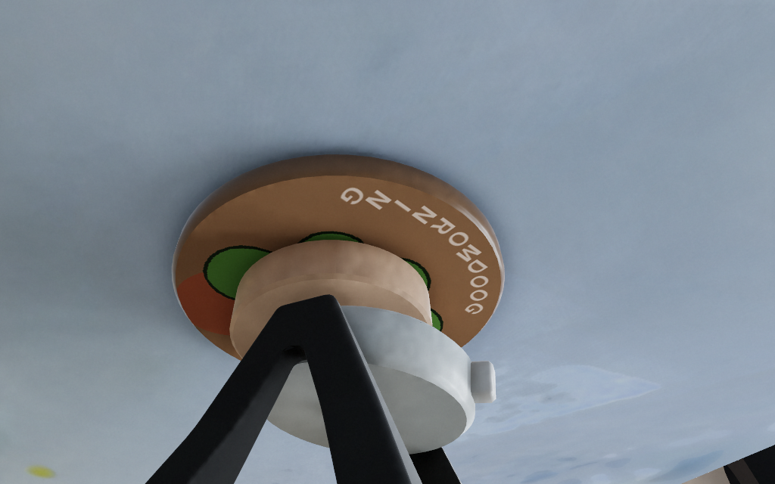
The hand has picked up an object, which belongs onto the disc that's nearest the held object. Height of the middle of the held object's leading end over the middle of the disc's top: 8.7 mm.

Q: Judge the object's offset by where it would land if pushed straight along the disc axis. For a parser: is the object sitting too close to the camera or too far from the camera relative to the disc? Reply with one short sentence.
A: It is too close to the camera.
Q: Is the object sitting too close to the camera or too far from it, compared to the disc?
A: Too close
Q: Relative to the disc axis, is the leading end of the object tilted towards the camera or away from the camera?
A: Towards
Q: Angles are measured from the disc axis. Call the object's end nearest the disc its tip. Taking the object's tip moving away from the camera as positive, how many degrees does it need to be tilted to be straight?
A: 3°
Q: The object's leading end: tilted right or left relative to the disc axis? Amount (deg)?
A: 8° right
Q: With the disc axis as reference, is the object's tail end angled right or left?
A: Left
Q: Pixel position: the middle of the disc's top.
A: [332, 342]
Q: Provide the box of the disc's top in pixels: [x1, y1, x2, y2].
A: [228, 276, 433, 392]
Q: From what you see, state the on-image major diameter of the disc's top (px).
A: 206
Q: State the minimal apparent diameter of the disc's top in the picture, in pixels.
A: 116
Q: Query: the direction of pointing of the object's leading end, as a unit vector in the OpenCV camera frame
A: [0.10, -0.74, 0.66]
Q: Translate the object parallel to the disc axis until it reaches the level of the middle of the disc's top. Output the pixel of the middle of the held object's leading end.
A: [366, 333]
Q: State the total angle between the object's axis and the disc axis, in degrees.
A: 9
